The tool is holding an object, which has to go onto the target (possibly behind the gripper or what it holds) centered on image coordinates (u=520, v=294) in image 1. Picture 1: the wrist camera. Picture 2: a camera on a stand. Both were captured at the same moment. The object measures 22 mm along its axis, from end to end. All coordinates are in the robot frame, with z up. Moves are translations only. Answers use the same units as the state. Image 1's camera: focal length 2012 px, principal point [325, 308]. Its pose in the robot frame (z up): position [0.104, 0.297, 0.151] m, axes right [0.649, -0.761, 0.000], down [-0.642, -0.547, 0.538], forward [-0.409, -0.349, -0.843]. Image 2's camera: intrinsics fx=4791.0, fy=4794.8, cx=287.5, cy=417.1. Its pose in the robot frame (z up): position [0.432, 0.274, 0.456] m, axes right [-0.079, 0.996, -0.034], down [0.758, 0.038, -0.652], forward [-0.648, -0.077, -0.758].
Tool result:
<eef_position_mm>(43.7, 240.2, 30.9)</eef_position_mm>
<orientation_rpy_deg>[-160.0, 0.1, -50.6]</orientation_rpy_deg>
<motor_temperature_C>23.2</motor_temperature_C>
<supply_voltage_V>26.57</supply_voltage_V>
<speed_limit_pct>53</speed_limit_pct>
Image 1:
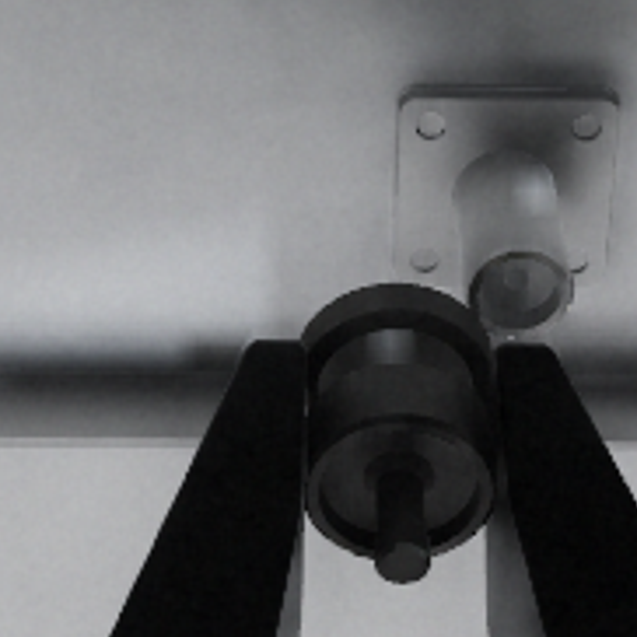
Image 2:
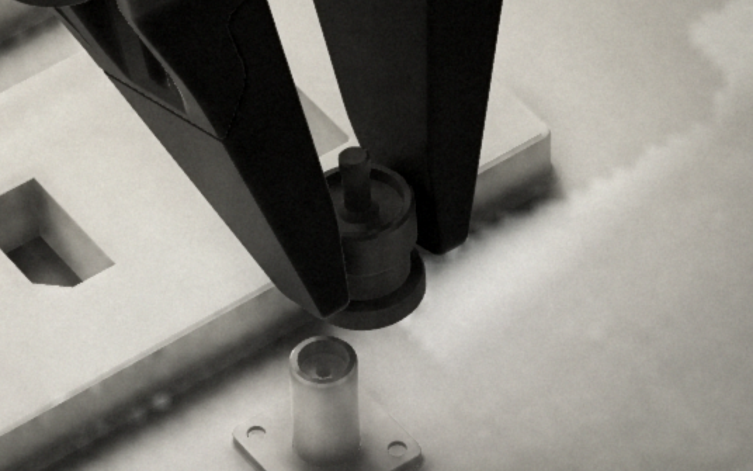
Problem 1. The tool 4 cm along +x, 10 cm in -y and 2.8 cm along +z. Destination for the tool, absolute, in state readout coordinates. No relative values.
(83.7, 140.2, 58.9)
